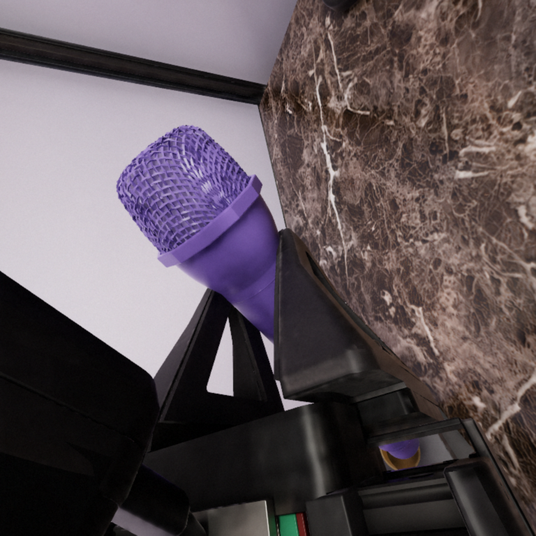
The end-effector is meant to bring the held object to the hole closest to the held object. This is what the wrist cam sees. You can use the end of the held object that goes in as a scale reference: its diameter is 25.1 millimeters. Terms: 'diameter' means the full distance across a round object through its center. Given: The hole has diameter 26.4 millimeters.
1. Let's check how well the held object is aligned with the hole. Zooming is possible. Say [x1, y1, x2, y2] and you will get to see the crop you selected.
[360, 370, 460, 470]
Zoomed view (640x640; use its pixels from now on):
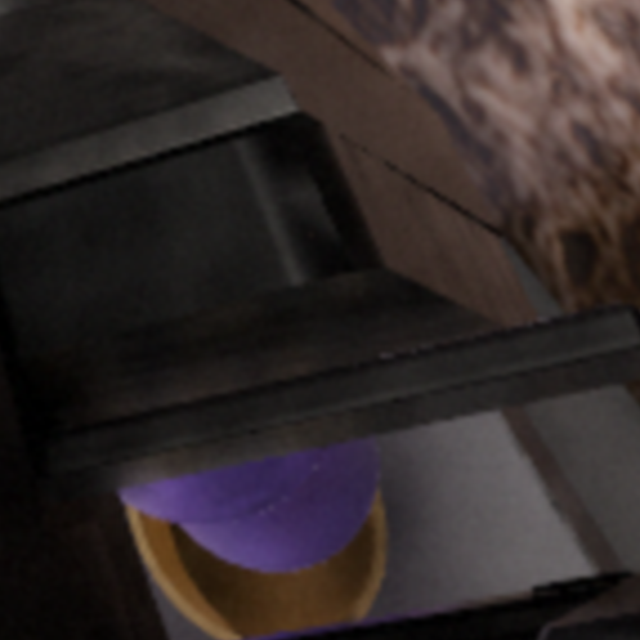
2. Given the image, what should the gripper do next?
Swing the held object's back end 11 degrees toward the bottom of the picture and 8 degrees toward the viewer, pivoting on its leading end. Move the held object 6 mm toward the bottom of the picture and 5 mm away from the viewer. Then guide it straight in.
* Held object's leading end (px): (263,449)
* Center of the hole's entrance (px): (250,504)
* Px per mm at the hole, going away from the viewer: 9.9
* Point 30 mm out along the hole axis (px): (161,460)
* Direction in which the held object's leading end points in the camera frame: [0.58, 0.70, 0.41]
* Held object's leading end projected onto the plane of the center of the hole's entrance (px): (306,474)
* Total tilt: 14 degrees
